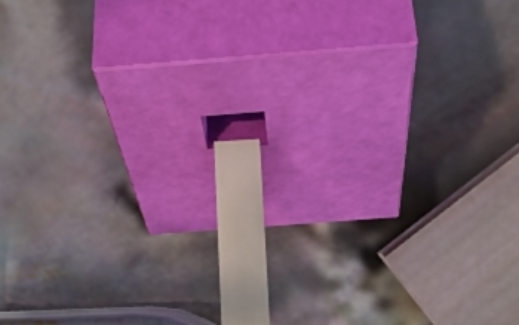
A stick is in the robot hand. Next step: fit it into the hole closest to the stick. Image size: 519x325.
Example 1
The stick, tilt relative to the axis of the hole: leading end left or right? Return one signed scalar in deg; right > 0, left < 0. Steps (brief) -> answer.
Leading end at [237, 147]
20 mm back along its center line: [242, 255]
If it were straight, that would be at [241, 245]
The difference has a component of 1.2 px right
At about 5.82 px/mm, that's 1.2 / 5.82 = 0.2 mm
Its back end leans asin(0.2 / 20) = 1° that way, so its leading end points left
Answer: -1

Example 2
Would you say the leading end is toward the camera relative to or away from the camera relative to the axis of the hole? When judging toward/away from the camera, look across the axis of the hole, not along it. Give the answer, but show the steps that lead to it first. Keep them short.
Leading end at [237, 147], hole at [235, 130]
Gap along the axis ≈ 2.4 mm
Pushed straight in, it lands at [237, 136]
Its miss has a component of 5.9 px away from the camera
Scale that way ≈ 3.24 px/mm
Offset = 5.9 / 3.24 = 1.8 mm
Answer: Away

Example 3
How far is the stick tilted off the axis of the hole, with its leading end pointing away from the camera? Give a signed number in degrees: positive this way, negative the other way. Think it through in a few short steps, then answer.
Leading end at [237, 147]
20 mm back along its center line: [242, 255]
If it were straight, that would be at [241, 245]
The difference has a component of 11.8 px away from the camera
At about 2.78 px/mm, that's 11.8 / 2.78 = 4.2 mm
Its back end leans asin(4.2 / 20) = 12° that way, so its leading end points toward the camera
Answer: -12

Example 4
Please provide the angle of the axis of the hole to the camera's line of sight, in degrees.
55°

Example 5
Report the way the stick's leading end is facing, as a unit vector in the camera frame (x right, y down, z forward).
[-0.05, -0.96, 0.27]

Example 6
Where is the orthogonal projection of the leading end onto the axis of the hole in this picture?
[235, 142]
